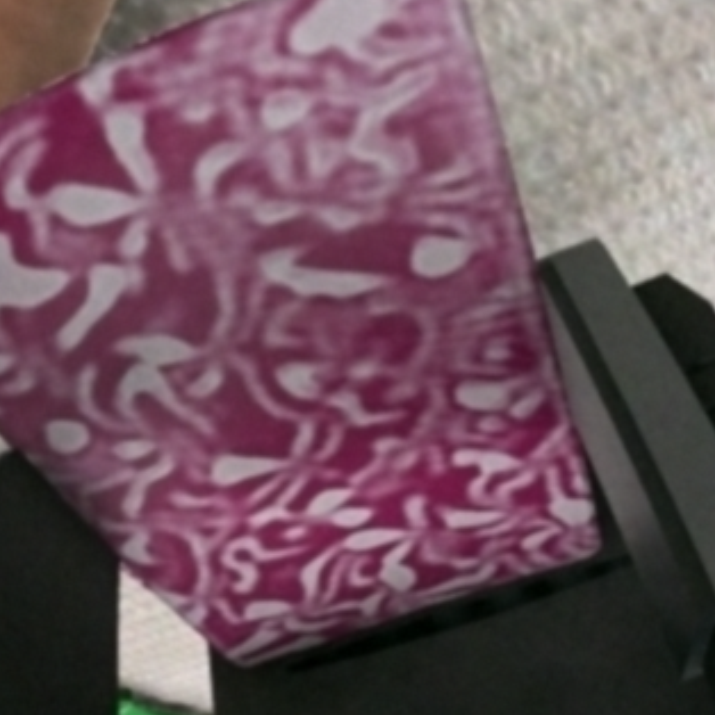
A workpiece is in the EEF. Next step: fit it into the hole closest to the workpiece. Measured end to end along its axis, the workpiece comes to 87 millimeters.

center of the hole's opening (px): (463, 614)
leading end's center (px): (418, 614)
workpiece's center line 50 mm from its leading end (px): (265, 400)
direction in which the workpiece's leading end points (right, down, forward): [0.34, 0.73, 0.59]
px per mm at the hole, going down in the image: 6.0
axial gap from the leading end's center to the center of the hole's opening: 3 mm
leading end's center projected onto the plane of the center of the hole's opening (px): (424, 621)
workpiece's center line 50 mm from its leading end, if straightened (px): (273, 436)
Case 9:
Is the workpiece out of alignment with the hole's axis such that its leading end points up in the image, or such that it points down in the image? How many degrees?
down, 5°
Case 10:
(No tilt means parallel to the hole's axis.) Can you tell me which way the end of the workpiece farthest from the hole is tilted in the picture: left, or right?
Left
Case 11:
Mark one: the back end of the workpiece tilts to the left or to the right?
left
